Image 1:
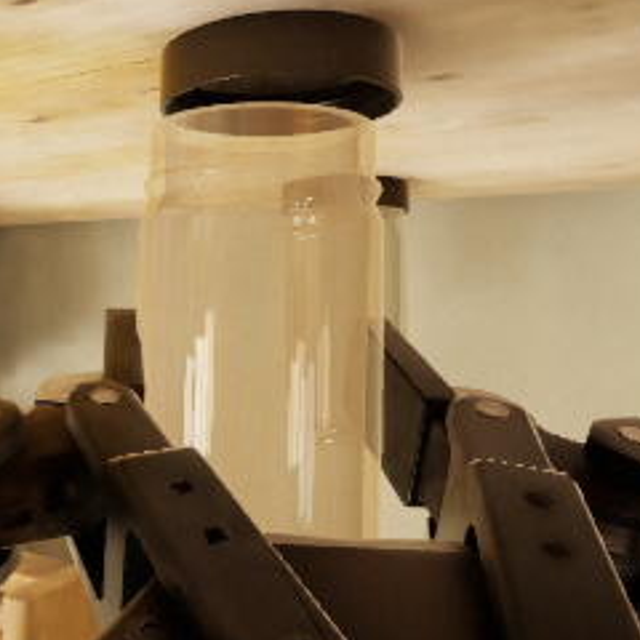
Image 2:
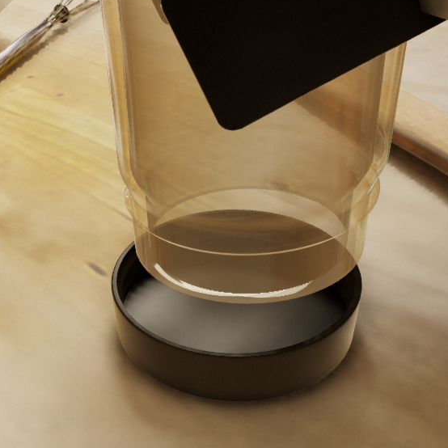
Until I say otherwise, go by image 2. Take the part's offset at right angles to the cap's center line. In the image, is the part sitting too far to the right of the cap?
Yes

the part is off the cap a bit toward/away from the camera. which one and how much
away, 5.0 mm

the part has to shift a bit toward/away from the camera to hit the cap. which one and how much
toward, 5.0 mm
